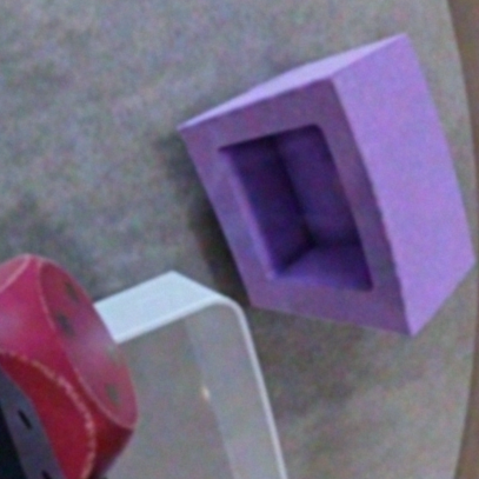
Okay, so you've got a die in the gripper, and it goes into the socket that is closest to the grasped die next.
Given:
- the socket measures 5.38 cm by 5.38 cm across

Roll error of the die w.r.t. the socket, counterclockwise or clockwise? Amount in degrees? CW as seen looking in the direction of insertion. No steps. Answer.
0°
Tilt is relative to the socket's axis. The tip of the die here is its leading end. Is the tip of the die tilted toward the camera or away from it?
toward
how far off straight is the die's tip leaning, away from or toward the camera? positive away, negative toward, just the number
-28°
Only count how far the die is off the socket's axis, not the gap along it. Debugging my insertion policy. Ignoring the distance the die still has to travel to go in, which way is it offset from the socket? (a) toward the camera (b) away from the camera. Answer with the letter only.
a
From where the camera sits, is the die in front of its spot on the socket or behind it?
in front
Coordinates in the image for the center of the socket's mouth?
(291, 213)
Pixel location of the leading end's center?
(93, 341)
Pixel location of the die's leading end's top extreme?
(44, 253)
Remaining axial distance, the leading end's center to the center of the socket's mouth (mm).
82.7 mm
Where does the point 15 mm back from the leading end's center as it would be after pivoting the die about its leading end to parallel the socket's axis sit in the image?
(39, 373)
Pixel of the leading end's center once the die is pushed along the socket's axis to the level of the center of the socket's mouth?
(317, 193)
